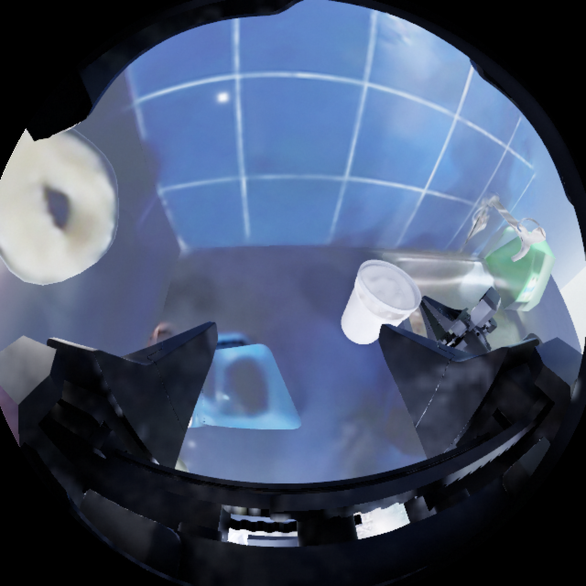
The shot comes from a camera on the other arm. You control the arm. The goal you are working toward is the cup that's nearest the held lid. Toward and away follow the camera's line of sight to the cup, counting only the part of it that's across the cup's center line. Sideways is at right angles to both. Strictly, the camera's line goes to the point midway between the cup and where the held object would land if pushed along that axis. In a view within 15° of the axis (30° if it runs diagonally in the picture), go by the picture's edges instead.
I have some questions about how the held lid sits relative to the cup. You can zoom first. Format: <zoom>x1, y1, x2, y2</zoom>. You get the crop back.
<zoom>310, 240, 430, 360</zoom>
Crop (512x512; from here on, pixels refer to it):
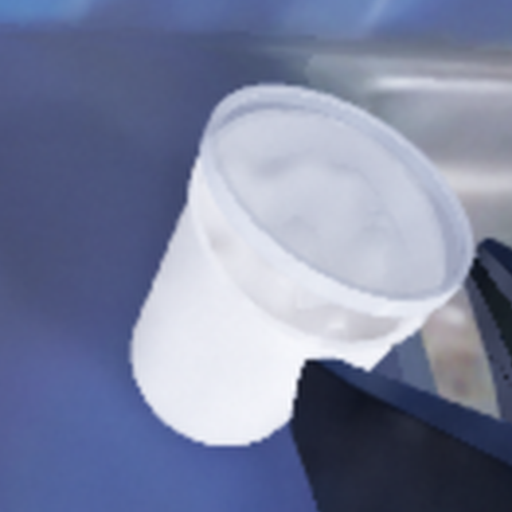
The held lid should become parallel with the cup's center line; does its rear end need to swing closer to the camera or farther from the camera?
Closer
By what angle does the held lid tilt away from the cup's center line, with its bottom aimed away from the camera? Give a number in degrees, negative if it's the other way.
-13
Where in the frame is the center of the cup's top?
(324, 220)
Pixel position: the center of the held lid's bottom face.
(337, 198)
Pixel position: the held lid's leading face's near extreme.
(280, 272)
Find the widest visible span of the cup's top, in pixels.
281
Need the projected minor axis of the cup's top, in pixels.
210
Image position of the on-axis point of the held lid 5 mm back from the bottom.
(343, 189)
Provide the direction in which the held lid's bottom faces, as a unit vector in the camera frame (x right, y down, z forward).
[-0.17, 0.69, 0.71]
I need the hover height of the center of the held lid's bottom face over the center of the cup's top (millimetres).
14.1
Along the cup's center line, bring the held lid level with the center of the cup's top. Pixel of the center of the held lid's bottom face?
(323, 218)
